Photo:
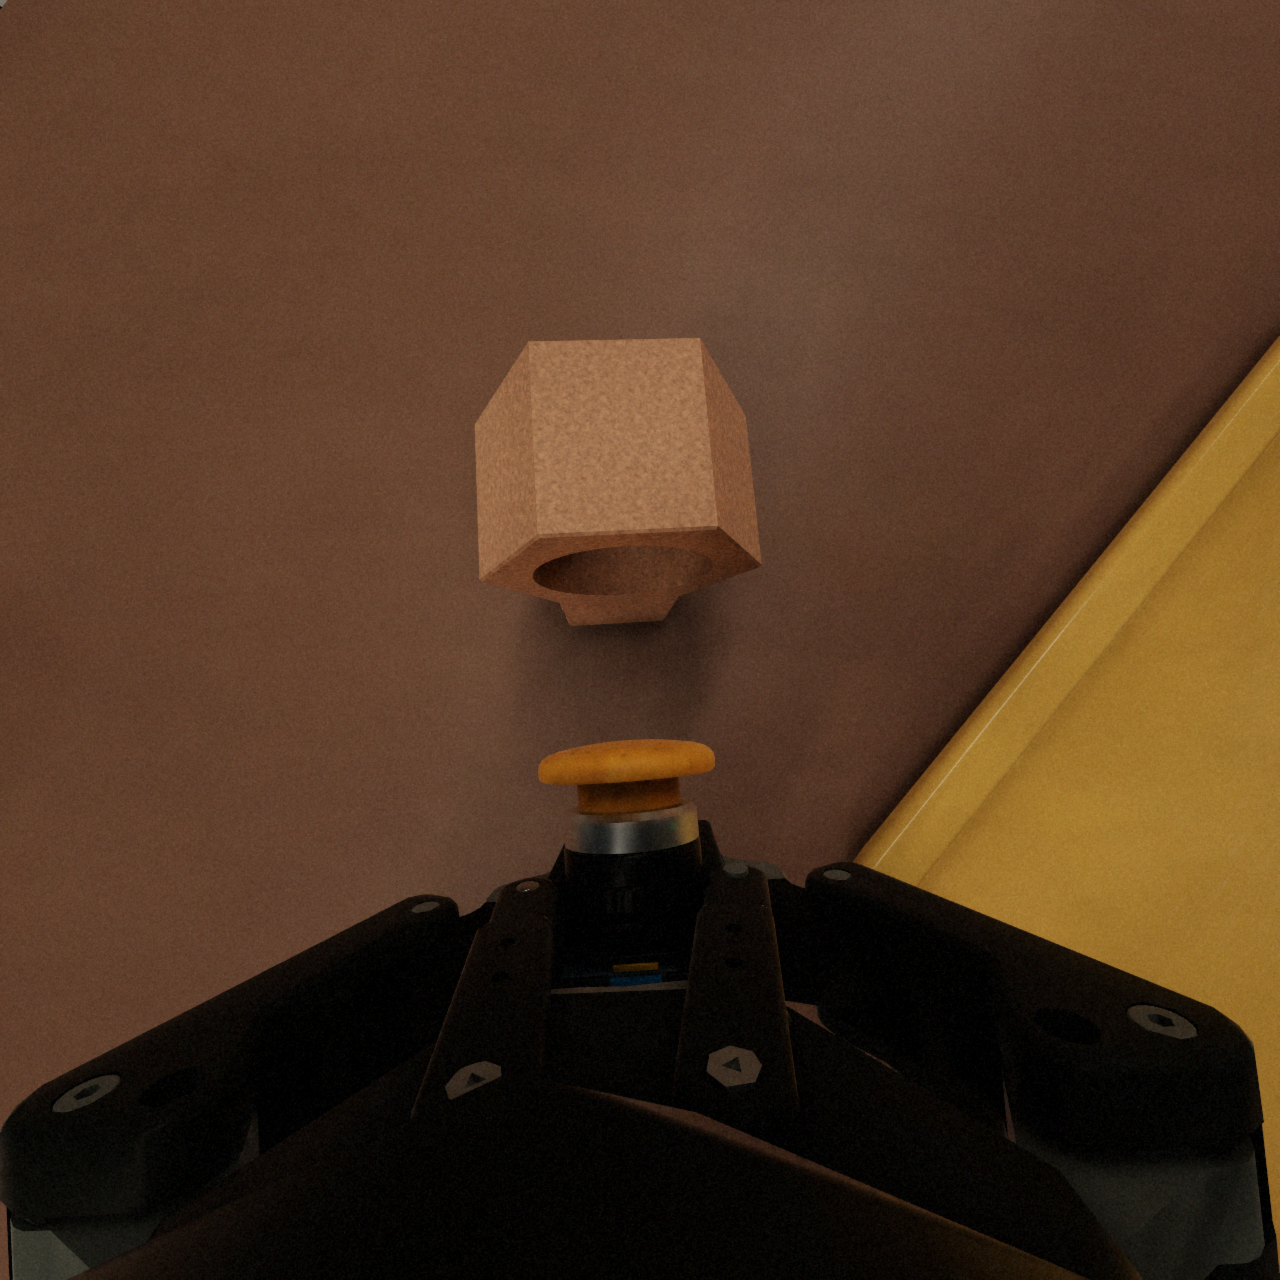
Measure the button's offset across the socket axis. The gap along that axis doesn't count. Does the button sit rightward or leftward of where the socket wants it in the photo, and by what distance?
Leftward, 2.2 mm
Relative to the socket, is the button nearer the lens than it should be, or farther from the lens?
Nearer
